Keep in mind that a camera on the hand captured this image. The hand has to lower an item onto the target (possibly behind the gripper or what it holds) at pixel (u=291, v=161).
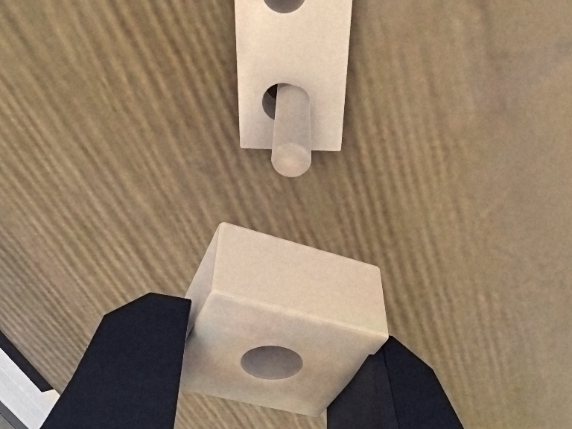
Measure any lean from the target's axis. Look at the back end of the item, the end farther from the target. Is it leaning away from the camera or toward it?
Away
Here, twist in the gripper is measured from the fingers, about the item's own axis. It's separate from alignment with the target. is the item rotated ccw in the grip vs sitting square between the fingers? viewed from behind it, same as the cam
no
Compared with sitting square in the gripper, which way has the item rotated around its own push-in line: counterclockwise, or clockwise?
It has rotated clockwise, by 6 degrees.
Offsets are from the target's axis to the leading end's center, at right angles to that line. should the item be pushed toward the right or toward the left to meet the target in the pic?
toward the right
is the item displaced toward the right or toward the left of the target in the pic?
toward the left
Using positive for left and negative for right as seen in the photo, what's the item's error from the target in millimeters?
+3 mm
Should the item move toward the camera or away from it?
toward
